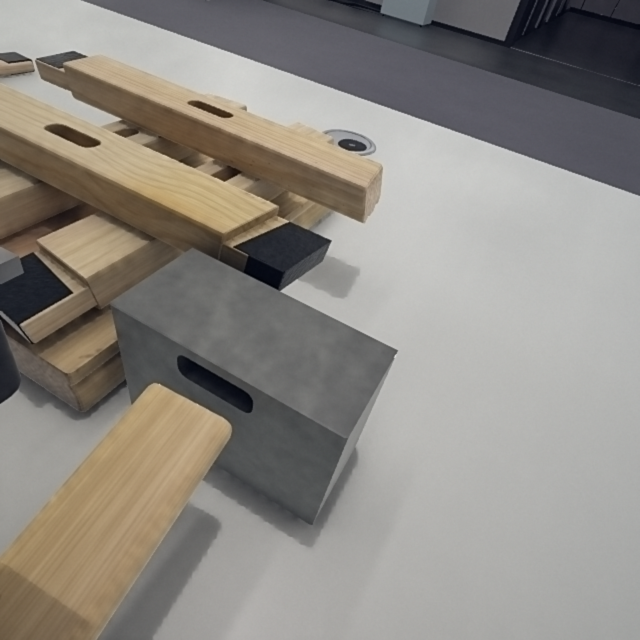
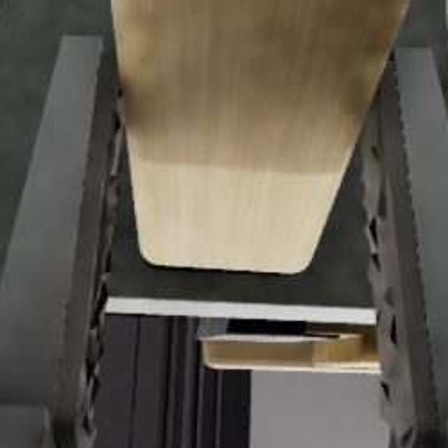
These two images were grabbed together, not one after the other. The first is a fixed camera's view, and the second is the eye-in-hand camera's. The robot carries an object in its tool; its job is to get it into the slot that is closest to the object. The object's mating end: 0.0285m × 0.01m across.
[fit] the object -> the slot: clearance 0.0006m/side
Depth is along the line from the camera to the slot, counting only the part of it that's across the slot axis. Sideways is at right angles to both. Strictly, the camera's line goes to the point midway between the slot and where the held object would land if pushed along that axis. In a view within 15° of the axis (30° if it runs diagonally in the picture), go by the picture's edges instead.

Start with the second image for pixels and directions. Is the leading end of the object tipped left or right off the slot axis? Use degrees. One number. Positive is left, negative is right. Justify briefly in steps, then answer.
Leading end at [226, 239]
50 mm back along its center line: [239, 135]
If it were straight, that would be at [263, 192]
The difference has a component of 23.7 px left
At about 7.81 px/mm, that's 23.7 / 7.81 = 3.0 mm
Its rear end leans asin(3.0 / 50) = 3° that way, so its leading end points right
Final answer: -3
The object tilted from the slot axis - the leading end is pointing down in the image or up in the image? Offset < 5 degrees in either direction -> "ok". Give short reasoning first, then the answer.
Leading end at [226, 239]
50 mm back along its center line: [239, 135]
If it were straight, that would be at [263, 192]
The difference has a component of 57.6 px up in the image
At about 8.26 px/mm, that's 57.6 / 8.26 = 7.0 mm
Its rear end leans asin(7.0 / 50) = 8° that way, so its leading end points down in the image
Final answer: Down
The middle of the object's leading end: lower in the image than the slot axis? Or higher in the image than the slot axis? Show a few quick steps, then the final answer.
Leading end at [226, 239], slot at [225, 238]
Gap along the axis ≈ 11.0 mm
Pushed straight in, it lands at [220, 247]
Its miss has a component of 9.0 px down in the image
Scale that way ≈ 6.21 px/mm
Offset = 9.0 / 6.21 = 1.4 mm
Final answer: Lower
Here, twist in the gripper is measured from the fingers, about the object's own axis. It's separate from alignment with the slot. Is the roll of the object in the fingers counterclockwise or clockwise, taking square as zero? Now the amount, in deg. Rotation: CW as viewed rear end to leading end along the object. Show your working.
Across its leading end, its midline runs from [141, 234] to [311, 245]
Square in the fingers, that would run from [141, 237] to [310, 241]
So it's rolled about 2° clockwise
Final answer: Clockwise, 2 degrees
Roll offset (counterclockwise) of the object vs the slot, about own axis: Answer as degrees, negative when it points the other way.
-1
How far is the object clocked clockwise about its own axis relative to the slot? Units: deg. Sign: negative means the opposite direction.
1
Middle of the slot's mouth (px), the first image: [214, 384]
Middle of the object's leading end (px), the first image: [192, 406]
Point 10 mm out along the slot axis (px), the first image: [193, 405]
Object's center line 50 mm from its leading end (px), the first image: [60, 580]
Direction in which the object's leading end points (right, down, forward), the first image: [0.43, -0.67, 0.60]
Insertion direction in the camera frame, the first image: [0.47, -0.55, 0.69]
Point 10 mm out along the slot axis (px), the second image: [231, 231]
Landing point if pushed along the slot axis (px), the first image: [216, 382]
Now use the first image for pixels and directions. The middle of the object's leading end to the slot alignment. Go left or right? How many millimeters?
Left, 0.1 mm
